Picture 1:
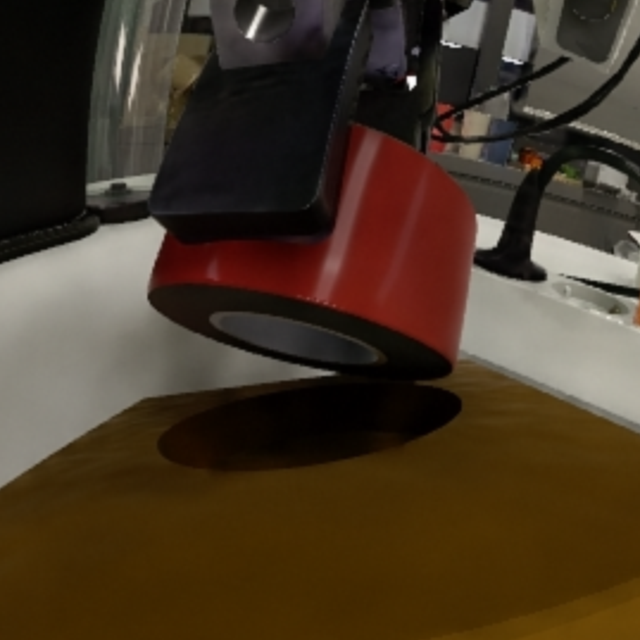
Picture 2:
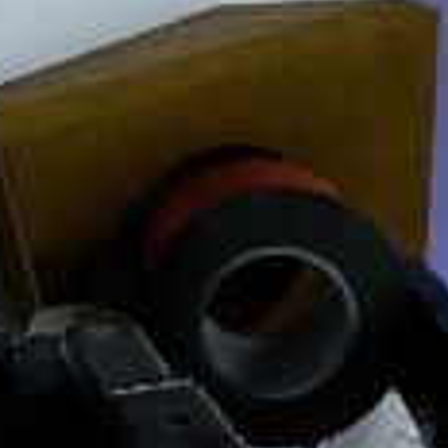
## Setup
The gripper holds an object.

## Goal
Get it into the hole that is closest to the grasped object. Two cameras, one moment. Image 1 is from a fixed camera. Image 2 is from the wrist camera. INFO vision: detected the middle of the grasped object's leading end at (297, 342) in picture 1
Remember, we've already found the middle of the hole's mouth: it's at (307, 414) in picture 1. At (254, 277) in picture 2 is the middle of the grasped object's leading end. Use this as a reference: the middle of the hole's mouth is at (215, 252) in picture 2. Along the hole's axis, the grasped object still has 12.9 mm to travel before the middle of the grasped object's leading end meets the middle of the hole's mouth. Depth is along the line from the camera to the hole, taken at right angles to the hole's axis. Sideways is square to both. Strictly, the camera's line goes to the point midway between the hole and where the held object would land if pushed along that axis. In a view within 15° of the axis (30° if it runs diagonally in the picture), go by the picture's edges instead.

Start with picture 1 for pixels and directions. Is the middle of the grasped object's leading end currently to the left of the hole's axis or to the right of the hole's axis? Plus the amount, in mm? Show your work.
Leading end at (297, 342), hole at (307, 414)
Gap along the axis ≈ 12.9 mm
Pushed straight in, it lands at (307, 419)
Its miss has a component of 1.0 px left
Scale that way ≈ 5.78 px/mm
Offset = 1.0 / 5.78 = 0.2 mm
So: Left, 0.2 mm
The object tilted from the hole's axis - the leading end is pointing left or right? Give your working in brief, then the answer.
Leading end at (297, 342)
10 mm back along its center line: (311, 285)
If it were straight, that would be at (290, 281)
The difference has a component of 20.8 px right
At about 6.01 px/mm, that's 20.8 / 6.01 = 3.5 mm
Its back end leans asin(3.5 / 10) = 20° that way, so its leading end points left
So: Left
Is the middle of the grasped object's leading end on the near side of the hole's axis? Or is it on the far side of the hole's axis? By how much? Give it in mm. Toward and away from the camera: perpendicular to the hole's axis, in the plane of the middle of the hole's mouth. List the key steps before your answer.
Picture 1: leading end at (297, 342), hole at (307, 414)
Picture 2: leading end at (254, 277), hole at (215, 252)
Let g be the gap along the axis, d the offset away from picture 1's camera, and s the offset to the right in picture 1
s ≈ -0.2 mm
In picture 1 it looks 11.8 mm out along the axis: 0.97 g + 0.23 d = 11.8
In picture 2 it looks 2.9 mm across the axis (right is positive): -0.92 d + 0.38 s = 2.9
Solving: g = 12.9 mm, d = -3.2 mm
So: Near side, 3.2 mm
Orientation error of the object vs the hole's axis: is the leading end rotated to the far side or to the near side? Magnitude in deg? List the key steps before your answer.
If it were straight, the object would be seen about 85° from end-on
It's seen about 101° from end-on
Its back end leans 101 - 85 = 16° to the far side, so its leading end points to the near side
So: Near side, 16°
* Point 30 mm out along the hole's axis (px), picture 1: (288, 240)
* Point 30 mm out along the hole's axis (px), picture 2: (281, 330)
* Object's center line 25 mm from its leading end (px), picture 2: (275, 321)
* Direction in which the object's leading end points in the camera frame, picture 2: [0.00, -0.20, 0.98]
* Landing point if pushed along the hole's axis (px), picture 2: (227, 247)
